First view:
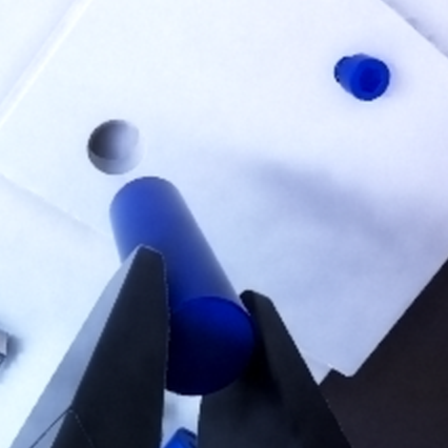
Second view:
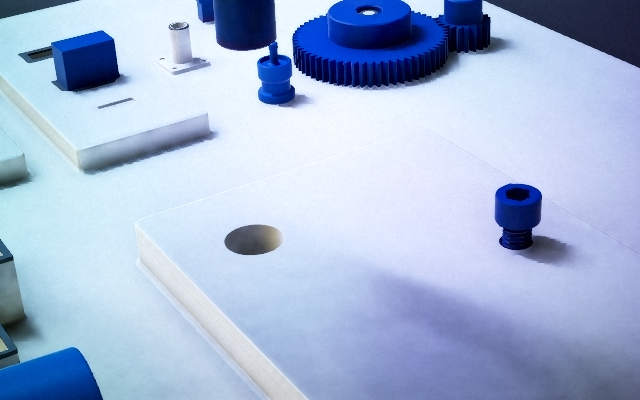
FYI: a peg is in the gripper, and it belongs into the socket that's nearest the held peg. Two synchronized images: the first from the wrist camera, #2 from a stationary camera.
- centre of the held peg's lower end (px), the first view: (147, 211)
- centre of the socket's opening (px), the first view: (116, 147)
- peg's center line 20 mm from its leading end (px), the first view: (164, 255)
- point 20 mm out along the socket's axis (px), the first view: (124, 171)
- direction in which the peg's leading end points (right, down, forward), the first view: [-0.24, -0.27, 0.93]
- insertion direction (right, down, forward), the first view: [-0.23, -0.28, 0.93]
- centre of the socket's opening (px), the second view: (254, 239)
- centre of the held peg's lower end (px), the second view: (246, 40)
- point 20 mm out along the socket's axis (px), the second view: (248, 176)
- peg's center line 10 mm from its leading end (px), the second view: (244, 4)
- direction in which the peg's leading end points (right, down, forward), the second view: [0.04, 0.87, 0.48]
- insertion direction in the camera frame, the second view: [0.05, 0.87, 0.48]
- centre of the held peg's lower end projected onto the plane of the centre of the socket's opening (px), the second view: (262, 230)
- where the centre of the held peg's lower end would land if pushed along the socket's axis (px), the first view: (117, 130)
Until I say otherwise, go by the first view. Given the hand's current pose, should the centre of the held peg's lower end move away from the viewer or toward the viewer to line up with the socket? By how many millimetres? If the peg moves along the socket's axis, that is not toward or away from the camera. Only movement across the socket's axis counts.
4.7 mm away
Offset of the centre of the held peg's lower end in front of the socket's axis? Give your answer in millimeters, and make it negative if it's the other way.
4.7
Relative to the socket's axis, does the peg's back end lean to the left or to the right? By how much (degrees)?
1° right
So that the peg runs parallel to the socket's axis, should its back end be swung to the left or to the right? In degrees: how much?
1° left
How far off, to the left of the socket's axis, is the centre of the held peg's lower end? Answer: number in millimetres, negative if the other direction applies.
-1.8
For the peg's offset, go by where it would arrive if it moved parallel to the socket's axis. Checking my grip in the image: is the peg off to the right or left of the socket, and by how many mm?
Right, 1.8 mm
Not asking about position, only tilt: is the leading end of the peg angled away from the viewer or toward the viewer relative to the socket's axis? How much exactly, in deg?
0°
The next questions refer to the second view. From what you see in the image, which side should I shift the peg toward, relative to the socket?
The left
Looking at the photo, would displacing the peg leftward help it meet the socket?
Yes
